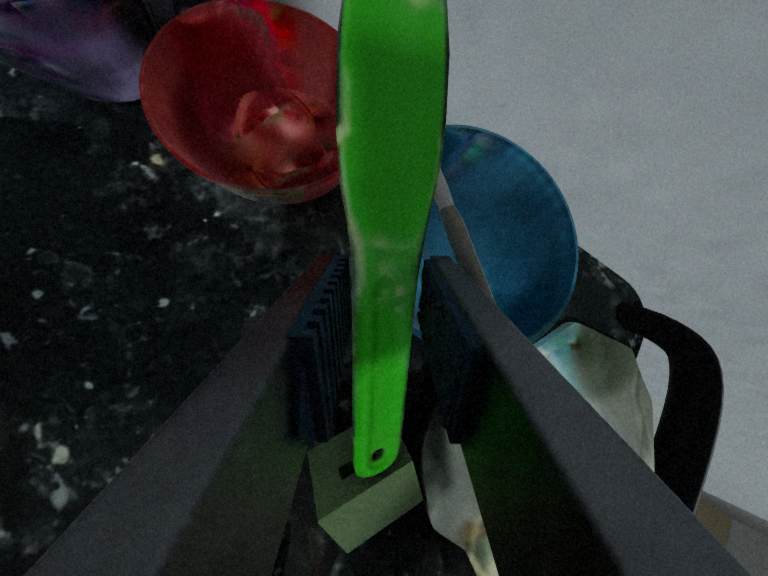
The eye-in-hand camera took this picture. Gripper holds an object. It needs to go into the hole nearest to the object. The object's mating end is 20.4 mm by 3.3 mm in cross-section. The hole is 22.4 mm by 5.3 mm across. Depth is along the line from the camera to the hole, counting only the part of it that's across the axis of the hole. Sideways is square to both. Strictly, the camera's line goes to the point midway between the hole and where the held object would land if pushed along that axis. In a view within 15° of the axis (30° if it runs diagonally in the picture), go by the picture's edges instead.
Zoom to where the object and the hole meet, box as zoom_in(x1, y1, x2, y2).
zoom_in(210, 296, 490, 576)
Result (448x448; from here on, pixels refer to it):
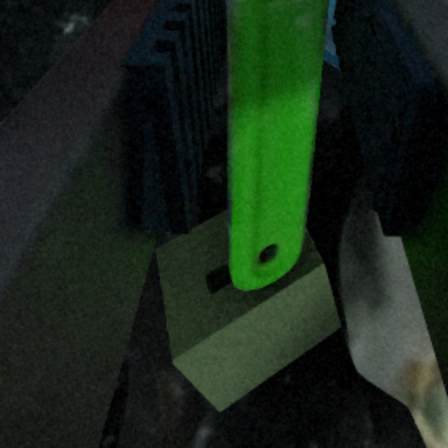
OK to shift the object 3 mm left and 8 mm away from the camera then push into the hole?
No. Tilt the object's back end 17 degrees left and 3 degrees toward the camera, pivoting on its leading end. Turn it 3 degrees clockwise, as seen from its back end. Then make that move, and push it straight in.
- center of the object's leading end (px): (266, 279)
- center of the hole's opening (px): (245, 262)
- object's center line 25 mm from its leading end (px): (270, 206)
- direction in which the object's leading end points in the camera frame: [-0.05, 0.94, 0.33]
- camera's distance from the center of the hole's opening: 12.9 cm
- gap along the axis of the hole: 3 mm
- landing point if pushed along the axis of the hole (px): (269, 284)
